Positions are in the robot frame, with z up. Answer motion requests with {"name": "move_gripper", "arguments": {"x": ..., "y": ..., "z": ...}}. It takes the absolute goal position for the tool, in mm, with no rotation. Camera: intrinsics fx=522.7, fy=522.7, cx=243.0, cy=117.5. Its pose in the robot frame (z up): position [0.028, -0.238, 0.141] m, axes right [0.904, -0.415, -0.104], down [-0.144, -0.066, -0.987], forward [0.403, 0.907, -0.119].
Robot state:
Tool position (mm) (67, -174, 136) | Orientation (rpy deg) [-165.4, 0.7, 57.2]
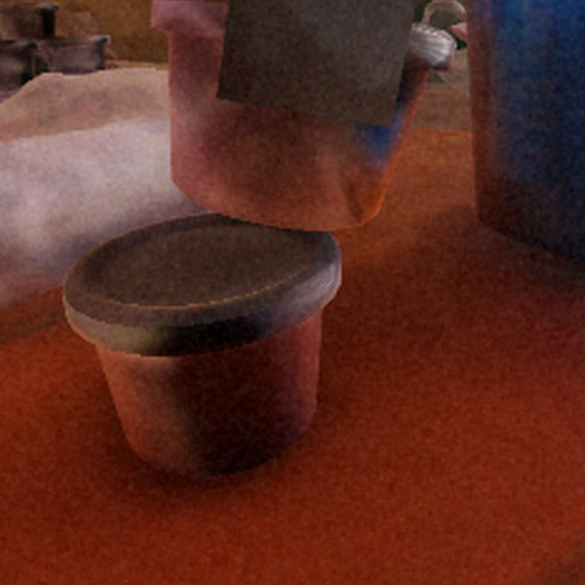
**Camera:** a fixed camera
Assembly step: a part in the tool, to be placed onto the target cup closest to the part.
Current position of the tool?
(67, -174, 136)

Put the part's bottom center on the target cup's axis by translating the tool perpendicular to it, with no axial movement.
{"name": "move_gripper", "arguments": {"x": 57, "y": -167, "z": 136}}

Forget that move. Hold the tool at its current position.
{"name": "move_gripper", "arguments": {"x": 67, "y": -174, "z": 136}}
